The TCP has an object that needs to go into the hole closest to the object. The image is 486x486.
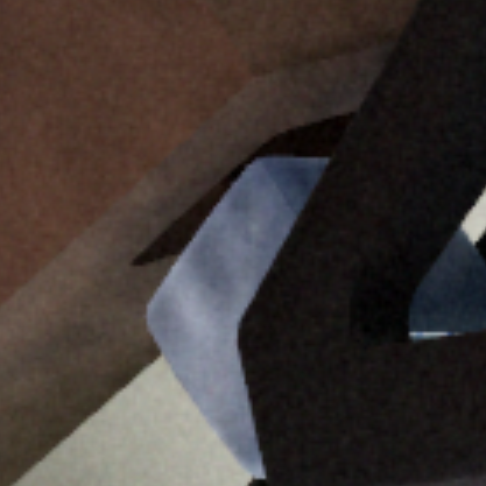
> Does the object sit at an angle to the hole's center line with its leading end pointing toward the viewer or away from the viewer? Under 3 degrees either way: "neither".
Away
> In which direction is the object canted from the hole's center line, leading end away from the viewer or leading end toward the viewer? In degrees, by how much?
16 degrees away
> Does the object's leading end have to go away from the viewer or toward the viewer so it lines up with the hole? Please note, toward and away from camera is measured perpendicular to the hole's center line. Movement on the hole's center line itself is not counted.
Away
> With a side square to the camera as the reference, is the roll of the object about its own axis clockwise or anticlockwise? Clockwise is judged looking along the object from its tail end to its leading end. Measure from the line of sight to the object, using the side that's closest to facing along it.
Anticlockwise
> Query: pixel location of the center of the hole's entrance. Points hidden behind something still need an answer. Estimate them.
[272, 181]
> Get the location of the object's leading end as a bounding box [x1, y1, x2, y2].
[123, 145, 421, 307]
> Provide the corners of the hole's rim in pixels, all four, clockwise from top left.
[117, 272], [273, 133], [425, 92], [270, 227]
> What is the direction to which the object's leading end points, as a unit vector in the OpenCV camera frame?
[-0.49, -0.75, 0.44]
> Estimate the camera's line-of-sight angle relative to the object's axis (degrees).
62
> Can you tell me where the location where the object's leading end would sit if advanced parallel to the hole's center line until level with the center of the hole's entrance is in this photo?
[247, 188]
